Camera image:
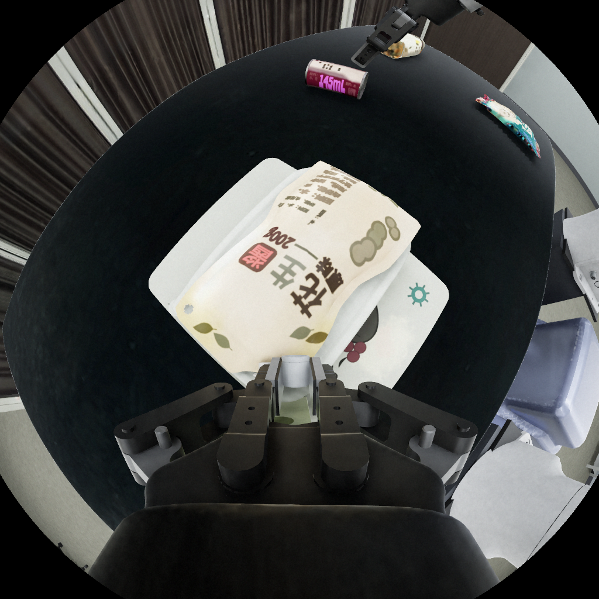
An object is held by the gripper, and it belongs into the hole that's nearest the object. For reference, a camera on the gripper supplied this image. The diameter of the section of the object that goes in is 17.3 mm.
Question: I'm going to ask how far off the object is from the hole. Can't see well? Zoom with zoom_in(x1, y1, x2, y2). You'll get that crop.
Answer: zoom_in(230, 340, 350, 460)
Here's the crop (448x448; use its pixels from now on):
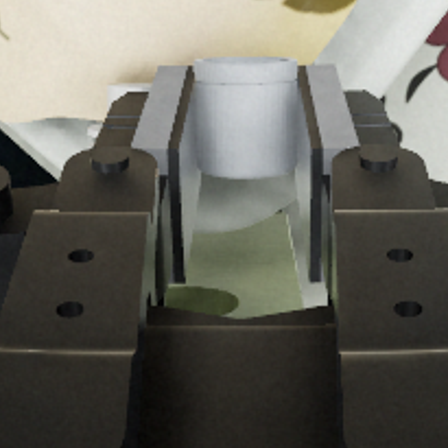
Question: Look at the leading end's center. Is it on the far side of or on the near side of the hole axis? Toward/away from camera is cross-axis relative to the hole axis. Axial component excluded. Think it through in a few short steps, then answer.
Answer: Leading end at [247, 170], hole at [185, 302]
Gap along the axis ≈ 22.7 mm
Pushed straight in, it lands at [248, 295]
Its miss has a component of 6.0 px to the far side
Scale that way ≈ 1.83 px/mm
Offset = 6.0 / 1.83 = 3.3 mm
Final answer: far side
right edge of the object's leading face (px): [297, 169]
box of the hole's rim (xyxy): [131, 286, 239, 320]
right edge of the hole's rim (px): [239, 302]
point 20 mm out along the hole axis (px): [182, 189]
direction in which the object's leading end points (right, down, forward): [0.01, 0.99, -0.16]
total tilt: 1°
